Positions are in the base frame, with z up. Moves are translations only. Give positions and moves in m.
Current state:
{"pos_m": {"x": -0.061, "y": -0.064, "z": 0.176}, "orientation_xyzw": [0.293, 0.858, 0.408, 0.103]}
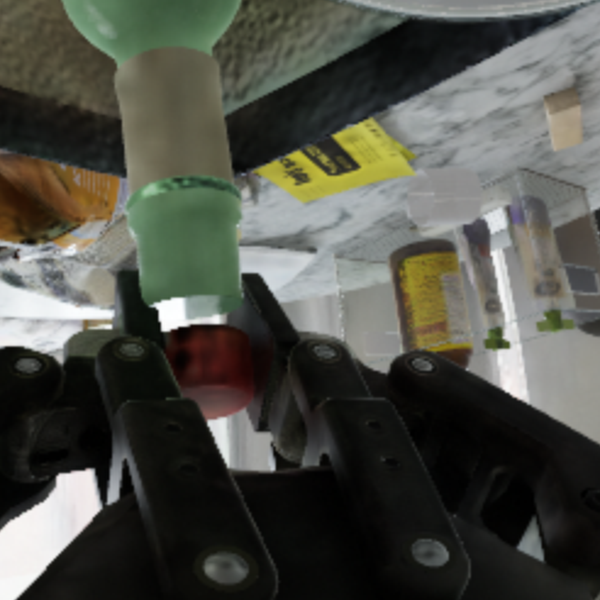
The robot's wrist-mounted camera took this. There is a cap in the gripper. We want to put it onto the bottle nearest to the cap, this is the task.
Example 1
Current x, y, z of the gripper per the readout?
{"x": -0.061, "y": -0.064, "z": 0.176}
